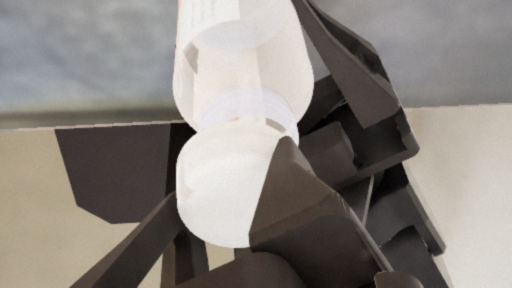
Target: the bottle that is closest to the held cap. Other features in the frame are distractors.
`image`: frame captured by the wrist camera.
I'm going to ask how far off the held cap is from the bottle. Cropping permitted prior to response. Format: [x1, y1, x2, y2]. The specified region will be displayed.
[120, 60, 330, 270]
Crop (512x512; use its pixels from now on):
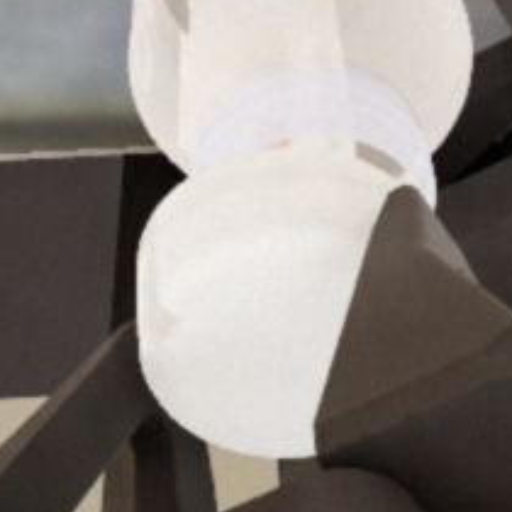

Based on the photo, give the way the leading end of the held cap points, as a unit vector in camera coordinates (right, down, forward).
[-0.06, -0.62, 0.78]

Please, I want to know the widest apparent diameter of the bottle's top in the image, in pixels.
240

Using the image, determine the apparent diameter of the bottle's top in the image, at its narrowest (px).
181

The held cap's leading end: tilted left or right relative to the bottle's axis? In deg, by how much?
0°

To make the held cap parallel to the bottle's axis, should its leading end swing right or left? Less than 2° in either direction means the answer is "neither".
neither

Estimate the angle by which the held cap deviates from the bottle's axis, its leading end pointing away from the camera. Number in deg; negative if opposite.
+1

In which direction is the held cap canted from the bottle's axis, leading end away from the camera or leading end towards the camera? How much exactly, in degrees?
1° away

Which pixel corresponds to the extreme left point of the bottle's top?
(195, 235)

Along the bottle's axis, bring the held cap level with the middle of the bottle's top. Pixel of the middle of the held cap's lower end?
(285, 227)

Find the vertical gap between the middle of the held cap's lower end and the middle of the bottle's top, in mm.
7.3

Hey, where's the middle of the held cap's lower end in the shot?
(287, 261)

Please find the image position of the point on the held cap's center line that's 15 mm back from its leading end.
(291, 334)

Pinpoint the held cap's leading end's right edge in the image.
(435, 250)

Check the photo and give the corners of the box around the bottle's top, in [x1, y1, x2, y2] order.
[197, 130, 434, 311]

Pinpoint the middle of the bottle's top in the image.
(315, 226)

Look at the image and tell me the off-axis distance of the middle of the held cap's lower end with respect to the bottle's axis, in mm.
4.4
